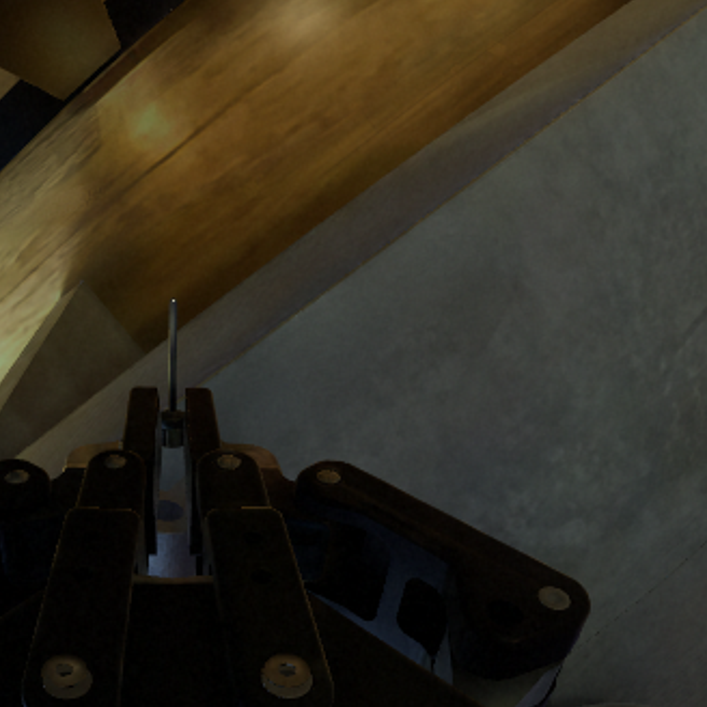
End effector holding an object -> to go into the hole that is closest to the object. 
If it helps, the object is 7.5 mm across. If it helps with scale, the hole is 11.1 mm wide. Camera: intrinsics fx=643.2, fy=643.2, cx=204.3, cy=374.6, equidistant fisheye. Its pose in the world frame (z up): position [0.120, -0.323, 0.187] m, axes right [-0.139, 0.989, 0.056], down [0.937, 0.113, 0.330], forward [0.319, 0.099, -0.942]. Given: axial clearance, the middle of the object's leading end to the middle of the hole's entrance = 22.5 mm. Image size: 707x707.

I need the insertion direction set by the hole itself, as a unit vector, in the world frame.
[1.00, 0.00, 0.00]
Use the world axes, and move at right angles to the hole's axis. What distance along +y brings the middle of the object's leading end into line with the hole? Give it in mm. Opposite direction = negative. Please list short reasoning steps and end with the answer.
Move right ≈ 0.4 mm, along [0.00, 1.00, 0.07]
Move farther from the camera ≈ 3.2 mm, along [0.00, 0.07, -1.00]
y: 0.4 × 1.0 + 3.2 × 0.07 = 0.6 mm
Answer: 0.6
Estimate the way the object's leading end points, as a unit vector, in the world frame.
[0.99, 0.12, -0.02]
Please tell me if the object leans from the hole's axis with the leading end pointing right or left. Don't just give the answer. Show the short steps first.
Leading end at (172, 442)
30 mm back along its center line: (173, 331)
If it were straight, that would be at (187, 332)
The difference has a component of 14.0 px left
At about 4.1 px/mm, that's 14.0 / 4.1 = 3.4 mm
Its rear end leans asin(3.4 / 30) = 7° that way, so its leading end points right
Answer: Right
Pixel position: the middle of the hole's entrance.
(164, 510)
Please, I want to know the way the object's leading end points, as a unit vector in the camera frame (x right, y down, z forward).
[-0.03, 0.94, 0.35]
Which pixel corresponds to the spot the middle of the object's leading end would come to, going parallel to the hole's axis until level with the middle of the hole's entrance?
(162, 515)
